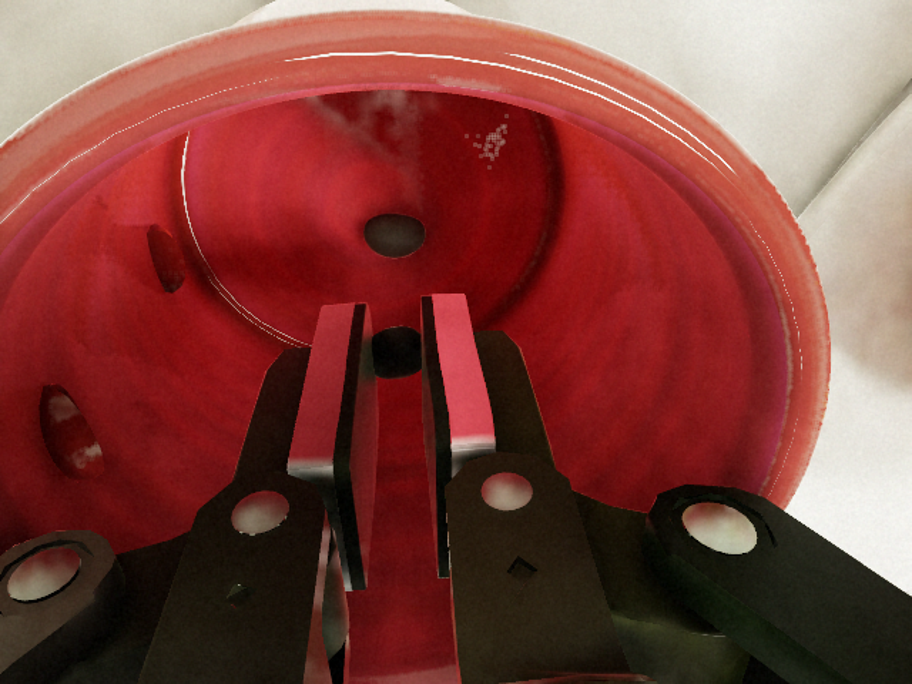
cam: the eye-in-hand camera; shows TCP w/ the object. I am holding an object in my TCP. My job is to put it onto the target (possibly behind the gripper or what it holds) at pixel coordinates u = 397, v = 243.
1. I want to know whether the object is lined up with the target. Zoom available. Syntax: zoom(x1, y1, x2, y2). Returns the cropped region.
zoom(300, 170, 550, 420)
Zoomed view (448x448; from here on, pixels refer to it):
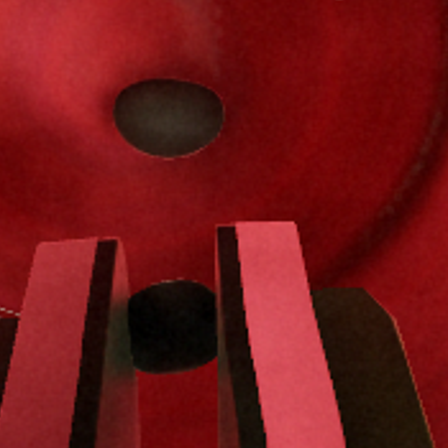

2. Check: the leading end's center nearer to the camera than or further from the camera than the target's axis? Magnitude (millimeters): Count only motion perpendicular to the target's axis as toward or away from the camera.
Further, 2.1 mm

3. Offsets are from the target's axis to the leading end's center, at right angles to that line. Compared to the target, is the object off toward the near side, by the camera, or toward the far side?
Toward the far side, 2.1 mm.

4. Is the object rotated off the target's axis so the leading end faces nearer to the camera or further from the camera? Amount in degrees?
Nearer, 9 degrees
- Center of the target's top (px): (173, 131)
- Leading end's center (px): (171, 312)
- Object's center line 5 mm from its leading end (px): (175, 351)
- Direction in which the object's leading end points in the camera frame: [-0.14, -0.67, 0.73]
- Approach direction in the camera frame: [-0.14, -0.55, 0.82]
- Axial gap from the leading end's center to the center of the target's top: 32.3 mm
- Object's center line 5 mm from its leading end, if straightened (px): (175, 344)
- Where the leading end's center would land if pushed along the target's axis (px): (152, 152)
